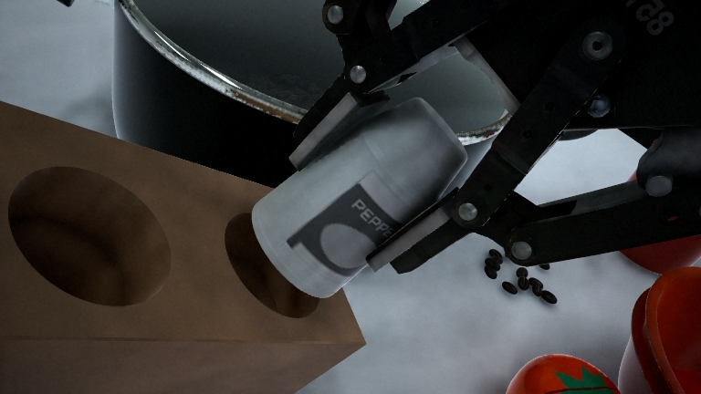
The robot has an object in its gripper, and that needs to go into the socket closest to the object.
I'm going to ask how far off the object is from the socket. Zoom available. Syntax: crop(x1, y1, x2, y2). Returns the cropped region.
crop(160, 4, 550, 394)
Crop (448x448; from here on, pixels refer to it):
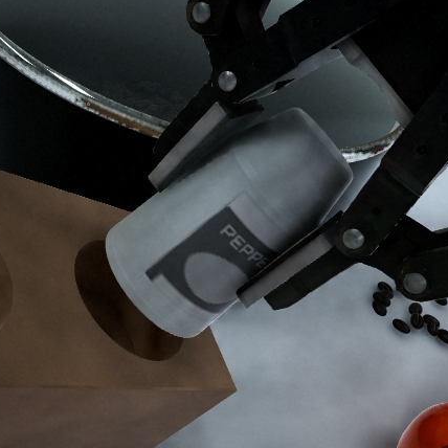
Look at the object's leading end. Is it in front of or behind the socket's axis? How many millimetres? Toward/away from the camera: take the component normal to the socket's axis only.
2.6 mm behind
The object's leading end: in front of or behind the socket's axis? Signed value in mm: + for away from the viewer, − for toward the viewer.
2.6
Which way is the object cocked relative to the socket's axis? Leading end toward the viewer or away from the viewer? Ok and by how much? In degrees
4.5° toward
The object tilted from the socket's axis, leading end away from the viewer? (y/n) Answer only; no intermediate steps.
No
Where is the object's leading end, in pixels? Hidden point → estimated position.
[156, 280]
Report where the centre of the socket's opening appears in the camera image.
[132, 297]
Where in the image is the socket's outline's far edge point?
[159, 275]
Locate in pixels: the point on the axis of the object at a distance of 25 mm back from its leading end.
[211, 234]
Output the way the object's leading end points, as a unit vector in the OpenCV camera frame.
[-0.73, 0.61, 0.31]
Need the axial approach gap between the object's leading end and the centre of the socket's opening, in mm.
9.6
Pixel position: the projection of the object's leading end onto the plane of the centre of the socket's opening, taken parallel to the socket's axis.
[136, 296]
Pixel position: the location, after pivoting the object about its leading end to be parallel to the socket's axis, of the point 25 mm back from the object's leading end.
[209, 235]
